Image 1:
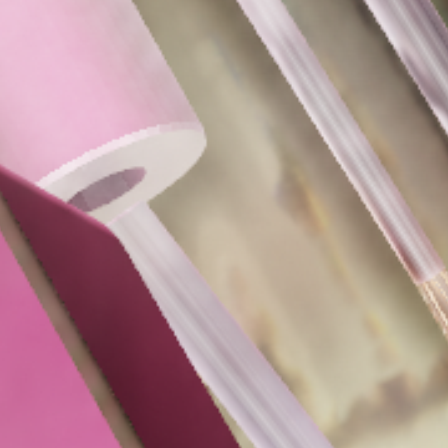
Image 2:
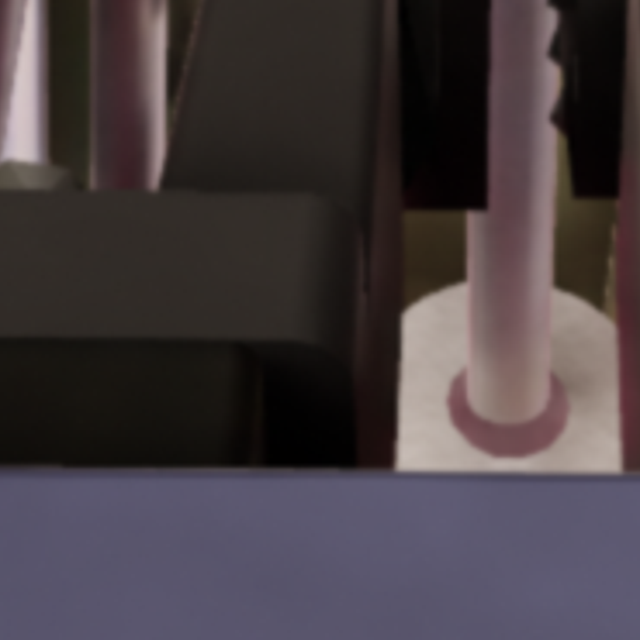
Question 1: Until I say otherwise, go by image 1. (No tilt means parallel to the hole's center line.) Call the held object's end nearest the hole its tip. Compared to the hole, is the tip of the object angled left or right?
Left.
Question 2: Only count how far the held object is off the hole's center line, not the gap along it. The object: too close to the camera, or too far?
Too close
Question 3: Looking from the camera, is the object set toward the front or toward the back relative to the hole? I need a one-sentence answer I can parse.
It is set toward the front.
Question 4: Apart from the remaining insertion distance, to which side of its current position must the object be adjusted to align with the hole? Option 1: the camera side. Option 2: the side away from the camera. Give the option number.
2
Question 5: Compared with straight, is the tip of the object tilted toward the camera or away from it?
The tip is tilted 18° toward the camera.
